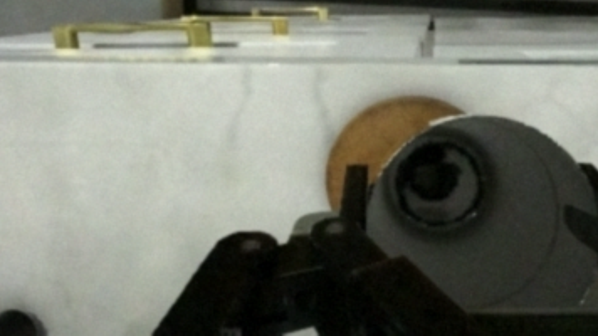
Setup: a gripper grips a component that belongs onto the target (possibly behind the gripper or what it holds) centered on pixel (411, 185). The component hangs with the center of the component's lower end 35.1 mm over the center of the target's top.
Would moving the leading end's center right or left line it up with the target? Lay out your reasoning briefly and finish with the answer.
Leading end at [437, 182], target at [411, 185]
Gap along the axis ≈ 35.1 mm
Pushed straight on, it lands at [437, 159]
Its miss has a component of 24.1 px right
Scale that way ≈ 1.81 px/mm
Offset = 24.1 / 1.81 = 13.3 mm
=> left

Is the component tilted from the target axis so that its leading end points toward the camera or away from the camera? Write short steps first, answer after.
Leading end at [437, 182]
50 mm back along its center line: [454, 202]
If it were straight, that would be at [438, 230]
The difference has a component of 27.4 px toward the camera
At about 2.45 px/mm, that's 27.4 / 2.45 = 11.2 mm
Its tail end leans asin(11.2 / 50) = 13° that way, so its leading end points away from the camera
=> away

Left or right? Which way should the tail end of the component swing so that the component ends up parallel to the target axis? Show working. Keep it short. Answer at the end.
Leading end at [437, 182]
50 mm back along its center line: [454, 202]
If it were straight, that would be at [438, 230]
The difference has a component of 14.4 px right
At about 2.66 px/mm, that's 14.4 / 2.66 = 5.4 mm
Its tail end leans asin(5.4 / 50) = 6° that way, so its leading end points left
=> left

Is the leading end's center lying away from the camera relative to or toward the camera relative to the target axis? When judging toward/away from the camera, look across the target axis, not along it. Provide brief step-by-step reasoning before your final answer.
Leading end at [437, 182], target at [411, 185]
Gap along the axis ≈ 35.1 mm
Pushed straight on, it lands at [437, 159]
Its miss has a component of 28.8 px toward the camera
Scale that way ≈ 1.71 px/mm
Offset = 28.8 / 1.71 = 16.8 mm
=> toward

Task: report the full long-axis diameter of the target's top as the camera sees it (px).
178 px

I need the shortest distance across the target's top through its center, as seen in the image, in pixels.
165 px

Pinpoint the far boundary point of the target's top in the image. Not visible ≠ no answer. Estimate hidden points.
[407, 266]

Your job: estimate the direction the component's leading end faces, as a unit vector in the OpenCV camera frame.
[0.00, 0.03, 1.00]

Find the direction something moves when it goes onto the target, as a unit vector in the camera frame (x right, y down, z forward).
[0.12, -0.19, 0.97]
